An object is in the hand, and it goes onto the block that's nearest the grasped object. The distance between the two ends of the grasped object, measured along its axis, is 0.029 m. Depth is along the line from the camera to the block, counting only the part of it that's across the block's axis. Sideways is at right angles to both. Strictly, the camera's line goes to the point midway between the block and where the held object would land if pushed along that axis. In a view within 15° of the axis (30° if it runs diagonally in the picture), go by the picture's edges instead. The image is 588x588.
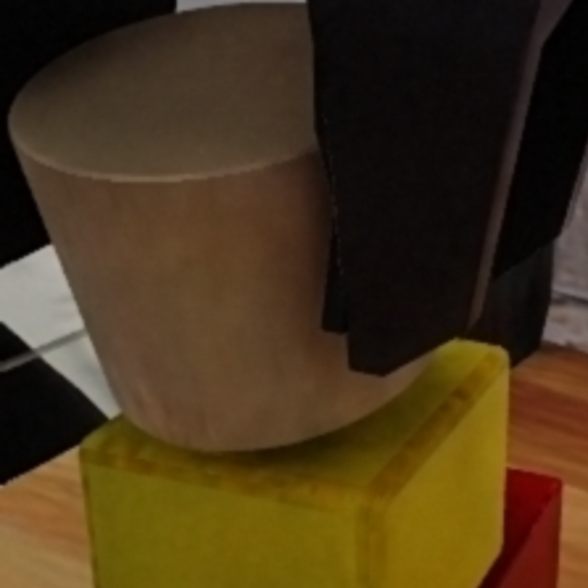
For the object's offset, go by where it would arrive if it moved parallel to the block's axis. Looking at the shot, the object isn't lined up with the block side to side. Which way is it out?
Left
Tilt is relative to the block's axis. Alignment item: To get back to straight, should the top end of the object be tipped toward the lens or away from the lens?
The top end should be tipped 11.9° away from the lens.
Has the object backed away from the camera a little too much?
No
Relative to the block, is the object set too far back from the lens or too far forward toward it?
Too far forward toward the lens, 1.9 mm.
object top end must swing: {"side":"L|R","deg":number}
{"side":"R","deg":7.0}
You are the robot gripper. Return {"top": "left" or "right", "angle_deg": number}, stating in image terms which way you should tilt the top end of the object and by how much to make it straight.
{"top": "right", "angle_deg": 7.0}
